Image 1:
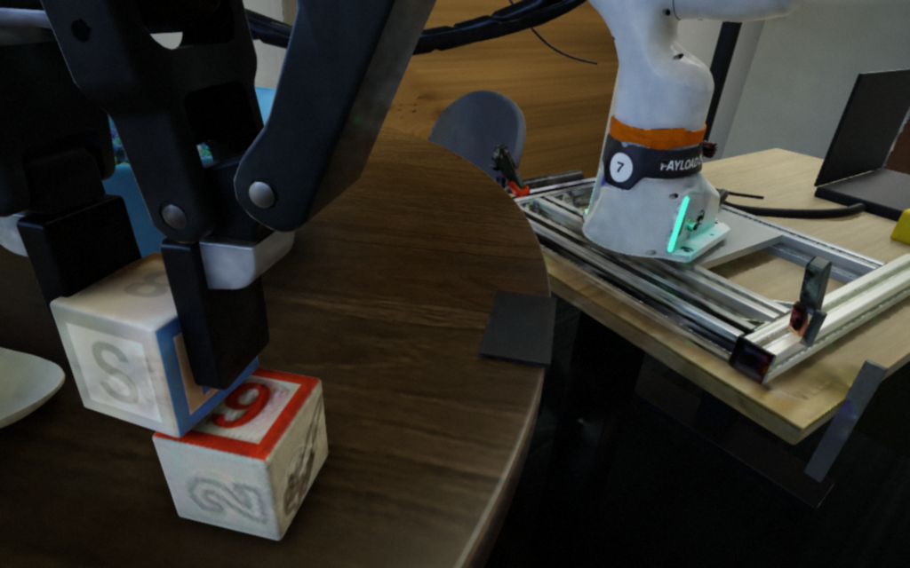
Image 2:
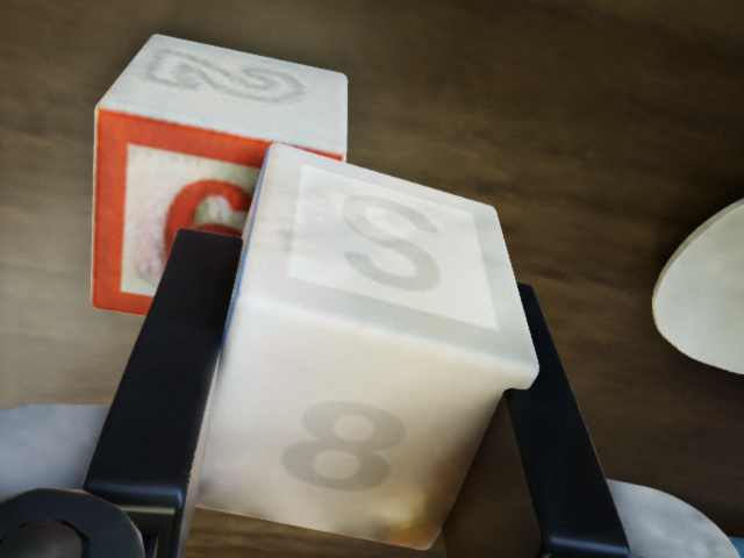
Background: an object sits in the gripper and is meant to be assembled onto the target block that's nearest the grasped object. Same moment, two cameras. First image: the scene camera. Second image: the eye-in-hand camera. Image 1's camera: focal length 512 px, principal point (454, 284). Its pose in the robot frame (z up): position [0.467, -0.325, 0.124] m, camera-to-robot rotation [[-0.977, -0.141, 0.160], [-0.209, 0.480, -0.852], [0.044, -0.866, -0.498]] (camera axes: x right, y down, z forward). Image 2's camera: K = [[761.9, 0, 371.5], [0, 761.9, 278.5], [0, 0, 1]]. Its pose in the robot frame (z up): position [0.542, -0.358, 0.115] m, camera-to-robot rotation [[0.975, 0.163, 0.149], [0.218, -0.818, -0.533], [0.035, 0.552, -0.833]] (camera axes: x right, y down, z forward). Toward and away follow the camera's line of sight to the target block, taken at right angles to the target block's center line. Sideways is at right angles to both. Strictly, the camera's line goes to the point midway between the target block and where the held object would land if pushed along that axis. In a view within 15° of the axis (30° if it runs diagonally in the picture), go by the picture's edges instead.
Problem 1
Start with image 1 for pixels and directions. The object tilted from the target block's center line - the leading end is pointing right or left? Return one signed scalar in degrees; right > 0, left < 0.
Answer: -1

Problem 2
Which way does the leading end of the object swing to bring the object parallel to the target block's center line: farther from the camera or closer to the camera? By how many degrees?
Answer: farther, 1°

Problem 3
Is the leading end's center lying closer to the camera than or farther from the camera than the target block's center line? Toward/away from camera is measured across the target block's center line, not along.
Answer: farther

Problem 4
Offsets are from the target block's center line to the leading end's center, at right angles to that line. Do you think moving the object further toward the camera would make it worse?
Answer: No

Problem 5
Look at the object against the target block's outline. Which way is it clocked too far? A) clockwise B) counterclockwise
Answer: A

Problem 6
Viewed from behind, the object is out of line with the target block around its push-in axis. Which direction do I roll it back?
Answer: Counterclockwise

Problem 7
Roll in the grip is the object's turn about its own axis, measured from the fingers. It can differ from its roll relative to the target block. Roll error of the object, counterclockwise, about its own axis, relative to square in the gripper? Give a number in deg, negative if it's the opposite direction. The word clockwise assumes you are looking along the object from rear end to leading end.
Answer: -6
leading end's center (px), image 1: (177, 386)
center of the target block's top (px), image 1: (242, 404)
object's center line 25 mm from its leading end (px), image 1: (155, 303)
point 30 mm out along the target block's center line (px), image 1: (220, 303)
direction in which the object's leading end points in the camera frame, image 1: [-0.06, 0.88, 0.48]
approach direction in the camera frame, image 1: [-0.04, 0.87, 0.50]
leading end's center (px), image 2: (350, 267)
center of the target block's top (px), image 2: (210, 236)
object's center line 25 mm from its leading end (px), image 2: (350, 405)
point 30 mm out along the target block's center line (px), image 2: (165, 398)
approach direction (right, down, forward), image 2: [-0.03, -0.55, 0.83]
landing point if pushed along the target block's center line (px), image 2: (350, 261)
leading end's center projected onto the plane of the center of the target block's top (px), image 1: (178, 391)

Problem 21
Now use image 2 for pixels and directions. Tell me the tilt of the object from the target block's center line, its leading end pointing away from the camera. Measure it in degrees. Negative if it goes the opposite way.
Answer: -1

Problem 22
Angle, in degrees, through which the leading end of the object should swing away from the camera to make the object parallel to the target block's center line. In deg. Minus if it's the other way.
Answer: +1
